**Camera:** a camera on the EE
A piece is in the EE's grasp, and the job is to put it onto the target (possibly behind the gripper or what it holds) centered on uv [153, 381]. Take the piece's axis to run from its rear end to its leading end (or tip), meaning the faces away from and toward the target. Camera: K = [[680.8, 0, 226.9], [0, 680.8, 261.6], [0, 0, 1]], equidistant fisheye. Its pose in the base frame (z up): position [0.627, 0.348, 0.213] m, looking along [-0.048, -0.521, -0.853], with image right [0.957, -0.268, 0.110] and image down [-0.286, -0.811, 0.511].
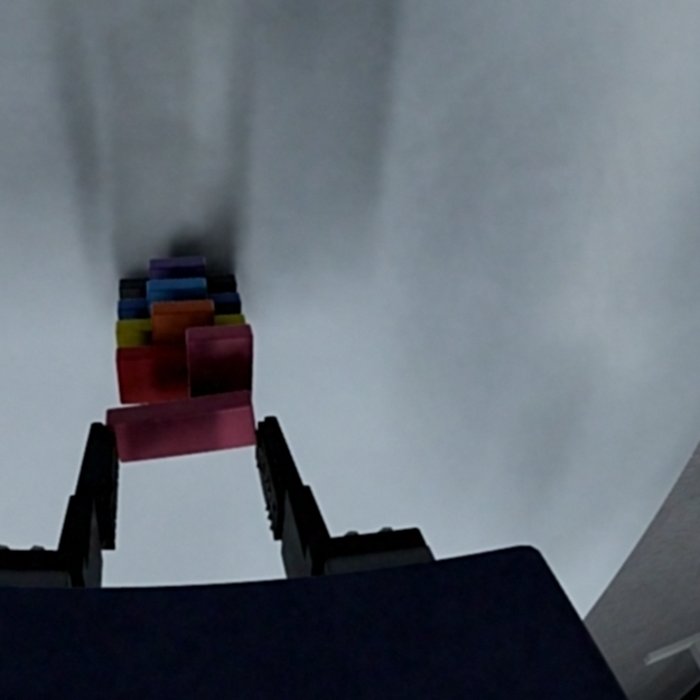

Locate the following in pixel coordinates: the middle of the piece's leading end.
(182, 419)
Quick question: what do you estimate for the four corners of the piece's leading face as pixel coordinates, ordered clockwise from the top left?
(105, 407), (250, 387), (256, 428), (120, 447)
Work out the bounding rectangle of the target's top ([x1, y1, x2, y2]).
[114, 355, 190, 406]
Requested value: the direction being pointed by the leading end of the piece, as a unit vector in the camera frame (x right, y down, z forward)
[-0.09, -0.60, 0.79]
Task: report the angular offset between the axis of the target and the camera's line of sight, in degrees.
41 degrees
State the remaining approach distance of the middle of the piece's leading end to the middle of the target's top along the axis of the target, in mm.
15.1 mm
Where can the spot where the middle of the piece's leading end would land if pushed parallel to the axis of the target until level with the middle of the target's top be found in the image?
(179, 386)
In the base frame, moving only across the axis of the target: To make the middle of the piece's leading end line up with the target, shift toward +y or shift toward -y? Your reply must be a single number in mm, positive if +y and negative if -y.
4.7
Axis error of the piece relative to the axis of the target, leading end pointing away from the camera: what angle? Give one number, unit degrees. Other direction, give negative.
-6
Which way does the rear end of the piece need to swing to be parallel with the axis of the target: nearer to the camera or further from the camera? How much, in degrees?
Nearer, 6 degrees
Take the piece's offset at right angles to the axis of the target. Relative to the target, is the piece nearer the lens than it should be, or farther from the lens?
Farther
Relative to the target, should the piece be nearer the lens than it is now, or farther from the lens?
Nearer
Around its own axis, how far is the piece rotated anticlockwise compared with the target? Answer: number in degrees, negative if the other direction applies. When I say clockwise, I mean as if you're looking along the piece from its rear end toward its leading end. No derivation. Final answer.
9
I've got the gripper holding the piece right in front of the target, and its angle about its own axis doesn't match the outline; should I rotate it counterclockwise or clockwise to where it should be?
Rotate it 9° clockwise.
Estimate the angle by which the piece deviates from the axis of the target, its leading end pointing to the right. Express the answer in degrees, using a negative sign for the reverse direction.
1
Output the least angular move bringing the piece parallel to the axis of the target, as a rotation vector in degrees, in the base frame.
[-6, 3, 0]
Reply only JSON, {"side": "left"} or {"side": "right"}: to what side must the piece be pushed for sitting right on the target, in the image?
{"side": "left"}
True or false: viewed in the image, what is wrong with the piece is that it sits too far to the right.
True
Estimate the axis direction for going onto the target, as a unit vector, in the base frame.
[0.00, 0.00, -1.00]
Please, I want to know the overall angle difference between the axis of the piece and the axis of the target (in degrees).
6 degrees
